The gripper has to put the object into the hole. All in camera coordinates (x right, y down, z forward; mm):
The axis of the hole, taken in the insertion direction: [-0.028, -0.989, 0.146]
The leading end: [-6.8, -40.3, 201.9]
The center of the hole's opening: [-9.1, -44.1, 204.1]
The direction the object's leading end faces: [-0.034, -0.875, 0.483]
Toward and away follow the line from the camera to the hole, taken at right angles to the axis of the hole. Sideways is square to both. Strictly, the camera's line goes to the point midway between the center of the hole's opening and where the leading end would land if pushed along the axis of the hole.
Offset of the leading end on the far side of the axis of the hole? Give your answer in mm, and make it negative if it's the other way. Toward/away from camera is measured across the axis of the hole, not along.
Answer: -1.7
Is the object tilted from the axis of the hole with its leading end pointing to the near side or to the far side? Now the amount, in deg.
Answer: Far side, 20 deg
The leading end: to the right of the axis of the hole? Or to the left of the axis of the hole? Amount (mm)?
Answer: Right, 2.2 mm
